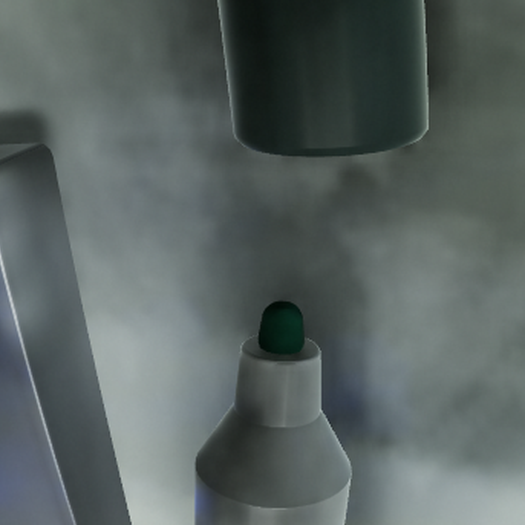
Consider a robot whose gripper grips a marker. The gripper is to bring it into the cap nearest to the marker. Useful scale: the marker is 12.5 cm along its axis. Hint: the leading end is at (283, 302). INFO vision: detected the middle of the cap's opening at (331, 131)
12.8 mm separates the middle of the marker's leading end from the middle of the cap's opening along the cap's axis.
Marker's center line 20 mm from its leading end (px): (270, 497)
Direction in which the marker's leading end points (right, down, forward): [0.02, -0.90, -0.44]
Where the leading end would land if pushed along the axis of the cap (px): (270, 158)

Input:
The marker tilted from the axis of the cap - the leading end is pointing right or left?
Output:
Right

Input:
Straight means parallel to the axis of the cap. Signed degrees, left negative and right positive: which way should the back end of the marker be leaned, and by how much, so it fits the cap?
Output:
+7°

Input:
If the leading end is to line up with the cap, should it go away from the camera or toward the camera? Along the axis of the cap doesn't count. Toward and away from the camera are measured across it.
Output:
Away

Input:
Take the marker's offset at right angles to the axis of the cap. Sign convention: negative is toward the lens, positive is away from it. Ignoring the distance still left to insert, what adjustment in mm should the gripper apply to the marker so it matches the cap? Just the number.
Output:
8

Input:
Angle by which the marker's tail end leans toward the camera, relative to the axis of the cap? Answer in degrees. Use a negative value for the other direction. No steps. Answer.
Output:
+9
